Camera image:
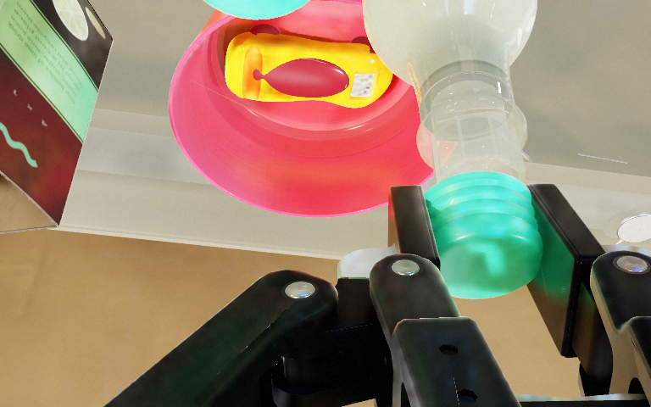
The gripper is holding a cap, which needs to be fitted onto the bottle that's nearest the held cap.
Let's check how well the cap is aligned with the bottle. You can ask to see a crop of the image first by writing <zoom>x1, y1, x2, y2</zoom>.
<zoom>360, 100, 550, 290</zoom>
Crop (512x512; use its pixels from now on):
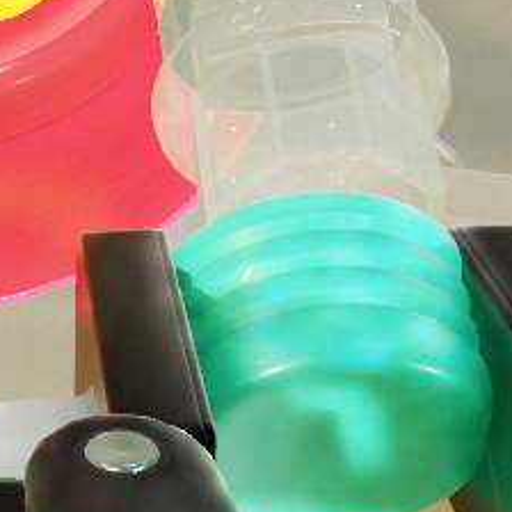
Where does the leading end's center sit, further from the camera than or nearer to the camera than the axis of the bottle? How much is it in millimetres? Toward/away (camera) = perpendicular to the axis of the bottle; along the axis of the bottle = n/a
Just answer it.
Further, 4 mm
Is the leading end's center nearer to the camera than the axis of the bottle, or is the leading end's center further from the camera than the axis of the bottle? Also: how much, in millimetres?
Further, 4 mm
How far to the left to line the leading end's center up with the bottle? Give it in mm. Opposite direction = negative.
-2
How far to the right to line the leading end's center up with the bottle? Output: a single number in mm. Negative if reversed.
2
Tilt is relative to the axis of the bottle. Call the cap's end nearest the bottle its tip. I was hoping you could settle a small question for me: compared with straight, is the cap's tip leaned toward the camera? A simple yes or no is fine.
Yes
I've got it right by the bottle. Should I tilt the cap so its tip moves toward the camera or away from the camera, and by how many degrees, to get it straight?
Tip away from the camera, 2°
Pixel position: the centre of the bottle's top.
(323, 232)
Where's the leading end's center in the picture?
(304, 288)
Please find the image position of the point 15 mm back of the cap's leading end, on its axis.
(329, 437)
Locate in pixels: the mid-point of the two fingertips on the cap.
(297, 329)
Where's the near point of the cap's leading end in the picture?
(286, 187)
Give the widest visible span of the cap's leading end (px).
320 px
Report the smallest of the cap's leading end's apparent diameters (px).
193 px
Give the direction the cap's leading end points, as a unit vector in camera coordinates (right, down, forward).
[-0.01, -0.78, 0.63]
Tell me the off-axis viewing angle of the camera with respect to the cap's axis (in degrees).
52°
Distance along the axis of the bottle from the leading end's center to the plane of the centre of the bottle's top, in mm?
2 mm
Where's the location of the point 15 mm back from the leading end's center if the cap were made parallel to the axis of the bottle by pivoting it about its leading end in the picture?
(328, 433)
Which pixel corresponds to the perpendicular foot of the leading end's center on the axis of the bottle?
(327, 254)
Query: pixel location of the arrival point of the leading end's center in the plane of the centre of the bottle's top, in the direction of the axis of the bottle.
(300, 267)
